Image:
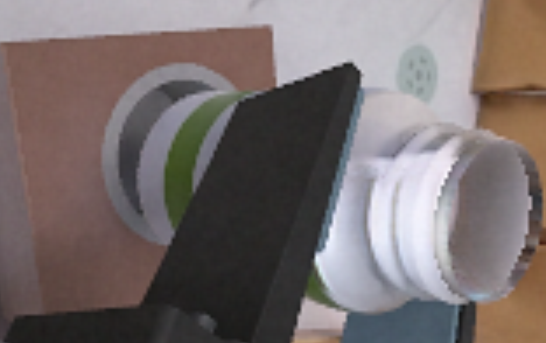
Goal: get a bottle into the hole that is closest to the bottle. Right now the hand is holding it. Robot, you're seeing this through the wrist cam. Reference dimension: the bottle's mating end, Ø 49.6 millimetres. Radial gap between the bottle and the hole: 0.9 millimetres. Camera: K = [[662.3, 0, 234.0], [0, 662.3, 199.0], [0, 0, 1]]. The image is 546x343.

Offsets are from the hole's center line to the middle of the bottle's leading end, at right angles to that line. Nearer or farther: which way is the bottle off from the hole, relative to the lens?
Nearer
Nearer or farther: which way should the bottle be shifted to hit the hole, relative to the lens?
Farther
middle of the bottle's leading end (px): (206, 174)
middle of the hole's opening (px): (186, 156)
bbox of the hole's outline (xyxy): [117, 79, 246, 231]
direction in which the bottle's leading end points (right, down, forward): [-0.59, -0.12, 0.80]
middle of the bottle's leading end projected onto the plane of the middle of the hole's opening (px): (162, 168)
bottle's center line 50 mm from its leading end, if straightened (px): (323, 192)
